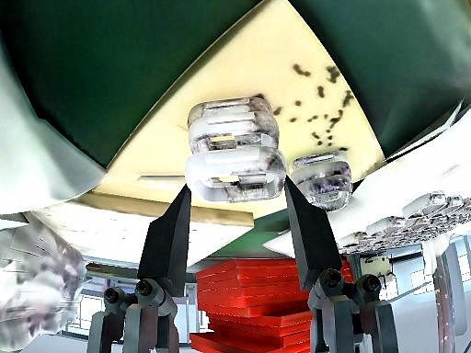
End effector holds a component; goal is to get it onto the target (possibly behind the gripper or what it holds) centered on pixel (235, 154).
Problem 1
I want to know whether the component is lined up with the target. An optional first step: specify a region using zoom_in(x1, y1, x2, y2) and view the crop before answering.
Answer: zoom_in(150, 40, 310, 200)
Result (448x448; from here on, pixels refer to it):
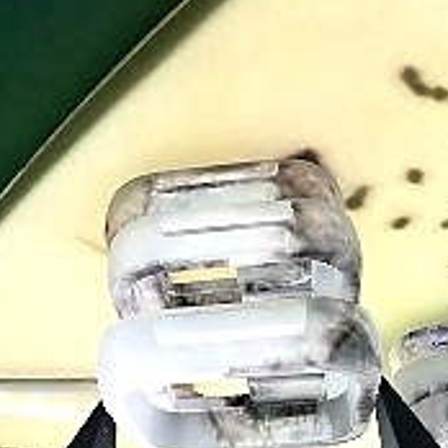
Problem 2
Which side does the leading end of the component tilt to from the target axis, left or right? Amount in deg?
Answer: 0°
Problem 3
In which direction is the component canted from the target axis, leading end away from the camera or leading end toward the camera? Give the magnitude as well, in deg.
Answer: toward, 4°
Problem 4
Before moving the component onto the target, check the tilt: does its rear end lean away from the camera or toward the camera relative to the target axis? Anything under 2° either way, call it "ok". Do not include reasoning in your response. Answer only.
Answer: away
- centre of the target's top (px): [240, 320]
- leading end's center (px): [242, 361]
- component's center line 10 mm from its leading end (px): [244, 410]
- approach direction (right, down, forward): [-0.04, -0.87, 0.49]
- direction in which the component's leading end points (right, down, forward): [-0.04, -0.90, 0.42]
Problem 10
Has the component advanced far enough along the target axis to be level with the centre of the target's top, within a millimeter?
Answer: no
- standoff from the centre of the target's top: 1.0 cm
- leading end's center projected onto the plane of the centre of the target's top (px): [240, 317]
